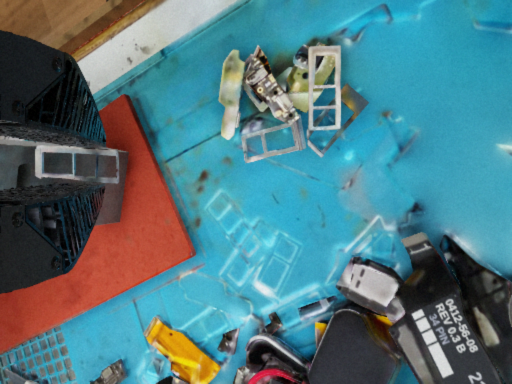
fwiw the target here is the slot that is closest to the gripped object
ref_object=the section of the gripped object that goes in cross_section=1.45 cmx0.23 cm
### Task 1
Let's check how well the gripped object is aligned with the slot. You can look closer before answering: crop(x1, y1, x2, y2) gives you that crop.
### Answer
crop(0, 70, 160, 230)
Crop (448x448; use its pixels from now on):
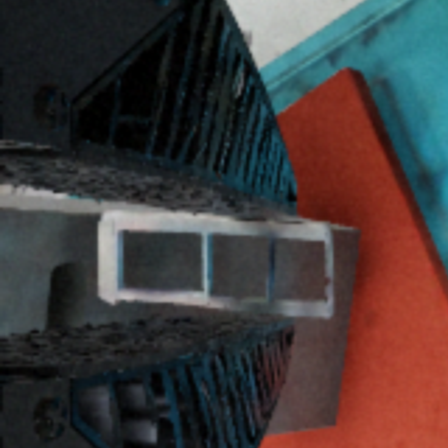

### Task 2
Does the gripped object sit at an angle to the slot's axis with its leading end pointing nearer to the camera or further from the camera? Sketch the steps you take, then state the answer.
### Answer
Leading end at [100, 254]
30 mm back along its center line: [291, 267]
If it were straight, that would be at [247, 288]
The difference has a component of 47.1 px further from the camera
At about 4.87 px/mm, that's 47.1 / 4.87 = 9.7 mm
Its tail end leans asin(9.7 / 30) = 19° that way, so its leading end points nearer to the camera
Final answer: Nearer

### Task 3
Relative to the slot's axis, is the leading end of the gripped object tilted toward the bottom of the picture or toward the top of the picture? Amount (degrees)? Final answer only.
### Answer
Down, 10°

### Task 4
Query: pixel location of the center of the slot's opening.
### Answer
[65, 320]

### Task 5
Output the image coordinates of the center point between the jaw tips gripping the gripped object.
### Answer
[267, 265]

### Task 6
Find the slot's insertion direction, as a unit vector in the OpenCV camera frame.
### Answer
[-0.90, -0.19, 0.40]

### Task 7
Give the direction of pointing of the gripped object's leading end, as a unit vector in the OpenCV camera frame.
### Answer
[-1.00, -0.07, 0.07]

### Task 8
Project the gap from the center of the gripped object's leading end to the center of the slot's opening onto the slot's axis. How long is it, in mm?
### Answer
5.6 mm

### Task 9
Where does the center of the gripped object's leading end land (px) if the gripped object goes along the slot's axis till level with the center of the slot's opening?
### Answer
[75, 249]
